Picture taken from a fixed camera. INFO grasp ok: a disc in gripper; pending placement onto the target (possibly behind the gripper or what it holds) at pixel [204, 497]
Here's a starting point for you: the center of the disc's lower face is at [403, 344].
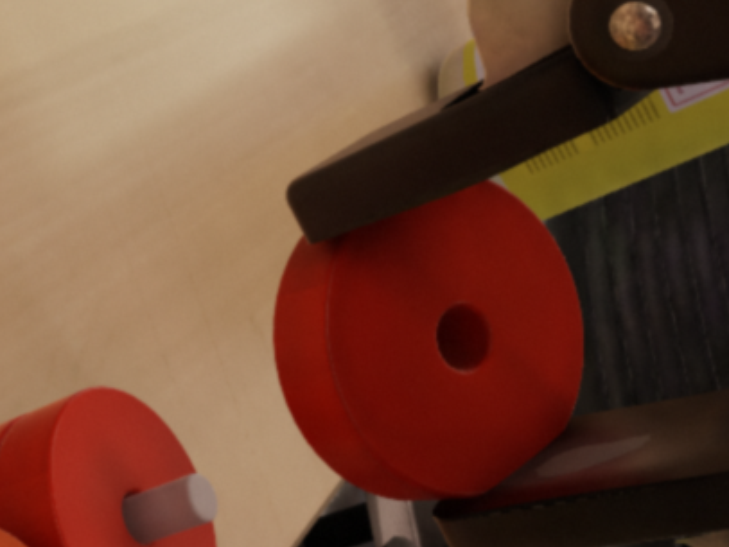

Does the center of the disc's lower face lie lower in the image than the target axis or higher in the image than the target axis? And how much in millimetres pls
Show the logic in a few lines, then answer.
Leading end at [403, 344], target at [204, 497]
Gap along the axis ≈ 33.8 mm
Pushed straight on, it lands at [172, 434]
Its miss has a component of 70.0 px up in the image
Scale that way ≈ 7.62 px/mm
Offset = 70.0 / 7.62 = 9.2 mm
Answer: 9.2 mm higher
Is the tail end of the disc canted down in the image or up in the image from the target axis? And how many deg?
7° down
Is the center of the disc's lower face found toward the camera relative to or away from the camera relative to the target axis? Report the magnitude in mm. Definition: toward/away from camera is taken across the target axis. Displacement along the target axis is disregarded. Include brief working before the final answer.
Leading end at [403, 344], target at [204, 497]
Gap along the axis ≈ 33.8 mm
Pushed straight on, it lands at [172, 434]
Its miss has a component of 7.3 px toward the camera
Scale that way ≈ 3.95 px/mm
Offset = 7.3 / 3.95 = 1.8 mm
Answer: 1.8 mm toward
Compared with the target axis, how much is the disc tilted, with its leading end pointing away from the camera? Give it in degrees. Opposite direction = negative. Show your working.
If it were straight, the disc would be seen about 68° from end-on
It's seen about 39° from end-on
Its tail end leans 68 - 39 = 29° toward the camera, so its leading end points away from the camera
Answer: 29
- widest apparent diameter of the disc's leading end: 315 px
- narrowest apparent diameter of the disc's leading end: 251 px
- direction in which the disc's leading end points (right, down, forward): [-0.43, 0.04, 0.90]
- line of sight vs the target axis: 59°
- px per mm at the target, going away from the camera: 3.9
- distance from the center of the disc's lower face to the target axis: 9.4 mm
